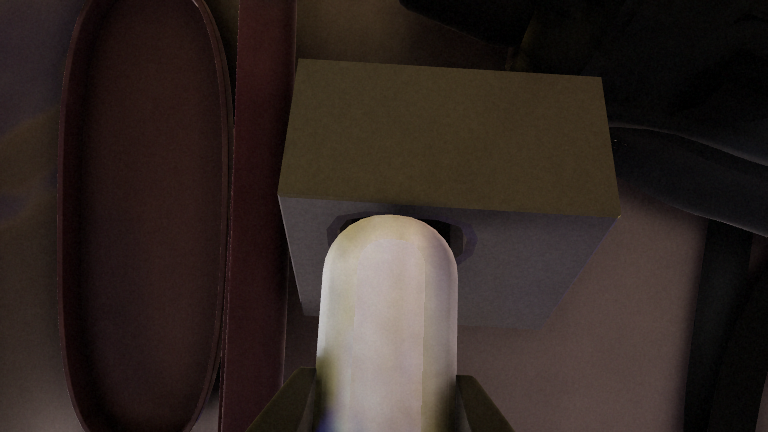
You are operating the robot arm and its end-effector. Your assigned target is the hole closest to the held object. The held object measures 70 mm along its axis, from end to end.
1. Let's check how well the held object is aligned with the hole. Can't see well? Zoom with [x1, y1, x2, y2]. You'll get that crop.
[150, 12, 570, 432]
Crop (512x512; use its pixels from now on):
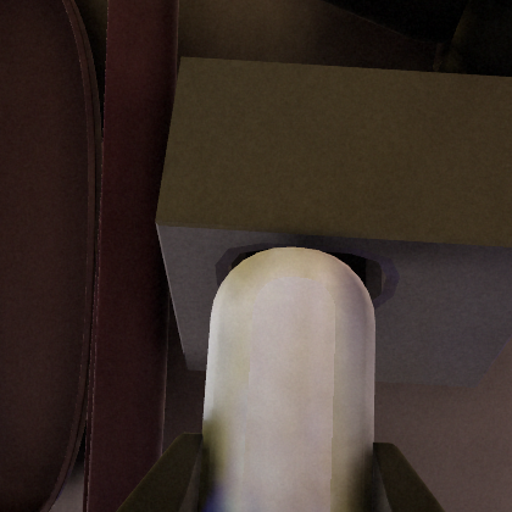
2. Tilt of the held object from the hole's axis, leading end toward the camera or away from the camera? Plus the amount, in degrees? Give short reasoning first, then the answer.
If it were straight, the held object would be seen about 60° from end-on
It's seen about 73° from end-on
Its back end leans 73 - 60 = 13° away from the camera, so its leading end points toward the camera
=> 13° toward
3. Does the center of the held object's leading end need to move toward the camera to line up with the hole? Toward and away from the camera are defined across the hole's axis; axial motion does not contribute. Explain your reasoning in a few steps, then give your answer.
Leading end at (295, 252), hole at (306, 280)
Gap along the axis ≈ 3.1 mm
Pushed straight in, it lands at (296, 234)
Its miss has a component of 45.8 px toward the camera
Scale that way ≈ 3.11 px/mm
Offset = 45.8 / 3.11 = 14.7 mm
=> No
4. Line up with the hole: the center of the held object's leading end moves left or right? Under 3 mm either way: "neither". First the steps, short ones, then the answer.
Leading end at (295, 252), hole at (306, 280)
Gap along the axis ≈ 3.1 mm
Pushed straight in, it lands at (296, 234)
Its miss has a component of 11.9 px left
Scale that way ≈ 6.41 px/mm
Offset = 11.9 / 6.41 = 1.9 mm
=> neither
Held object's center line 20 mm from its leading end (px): (289, 390)
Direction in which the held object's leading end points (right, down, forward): [0.05, -0.96, 0.29]
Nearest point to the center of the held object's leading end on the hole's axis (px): (305, 297)
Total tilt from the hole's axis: 13°
